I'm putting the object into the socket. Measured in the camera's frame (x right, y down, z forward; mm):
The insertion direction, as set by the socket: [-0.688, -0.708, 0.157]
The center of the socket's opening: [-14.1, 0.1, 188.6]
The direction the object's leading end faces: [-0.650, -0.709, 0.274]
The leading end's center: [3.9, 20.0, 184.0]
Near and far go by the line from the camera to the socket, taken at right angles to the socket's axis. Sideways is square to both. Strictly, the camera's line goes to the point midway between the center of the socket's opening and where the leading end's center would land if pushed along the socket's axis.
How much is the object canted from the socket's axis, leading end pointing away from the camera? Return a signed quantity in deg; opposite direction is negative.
7
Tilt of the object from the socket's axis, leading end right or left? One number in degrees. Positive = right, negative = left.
2
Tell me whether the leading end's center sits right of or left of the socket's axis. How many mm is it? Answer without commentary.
1 mm left
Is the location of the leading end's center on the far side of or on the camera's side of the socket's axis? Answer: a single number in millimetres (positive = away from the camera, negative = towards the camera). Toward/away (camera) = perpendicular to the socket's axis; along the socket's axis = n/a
0
